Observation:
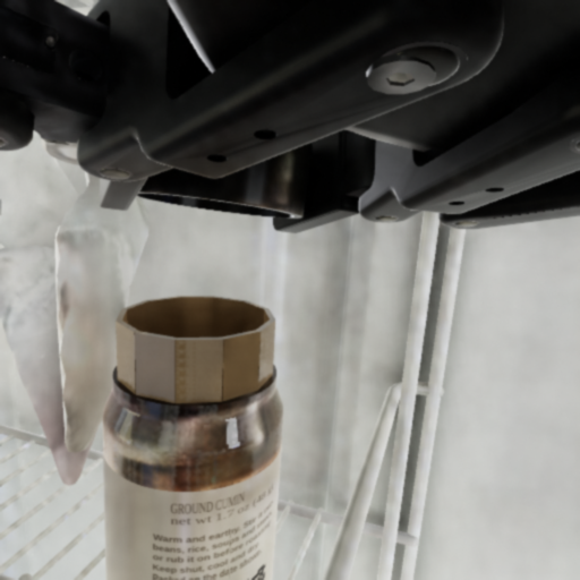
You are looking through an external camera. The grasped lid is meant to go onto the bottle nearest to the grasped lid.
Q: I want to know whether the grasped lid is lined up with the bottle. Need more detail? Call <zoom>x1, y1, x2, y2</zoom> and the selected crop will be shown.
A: <zoom>80, 100, 370, 390</zoom>
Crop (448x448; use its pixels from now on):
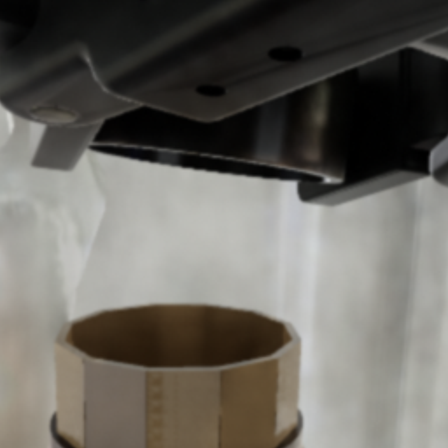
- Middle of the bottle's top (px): [181, 330]
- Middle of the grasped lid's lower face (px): [210, 165]
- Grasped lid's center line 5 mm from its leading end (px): [214, 134]
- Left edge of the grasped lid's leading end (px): [70, 145]
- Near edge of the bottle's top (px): [178, 372]
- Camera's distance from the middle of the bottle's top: 12.0 cm
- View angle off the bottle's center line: 73.1°
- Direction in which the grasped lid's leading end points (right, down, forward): [-0.13, 0.99, 0.09]
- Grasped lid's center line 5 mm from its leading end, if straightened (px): [211, 134]
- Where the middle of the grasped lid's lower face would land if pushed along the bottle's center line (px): [207, 316]
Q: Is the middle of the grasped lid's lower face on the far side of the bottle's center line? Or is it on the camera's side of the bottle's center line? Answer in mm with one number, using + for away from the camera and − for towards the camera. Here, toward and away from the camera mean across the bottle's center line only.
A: 9
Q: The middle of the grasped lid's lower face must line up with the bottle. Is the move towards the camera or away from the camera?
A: Towards
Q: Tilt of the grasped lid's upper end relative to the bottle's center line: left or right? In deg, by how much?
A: Right, 5.1°
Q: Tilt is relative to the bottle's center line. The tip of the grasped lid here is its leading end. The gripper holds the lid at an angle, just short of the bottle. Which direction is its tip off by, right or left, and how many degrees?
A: Left, 5.1 degrees
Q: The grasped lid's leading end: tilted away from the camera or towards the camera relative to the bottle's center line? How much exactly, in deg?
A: Towards, 7.5°
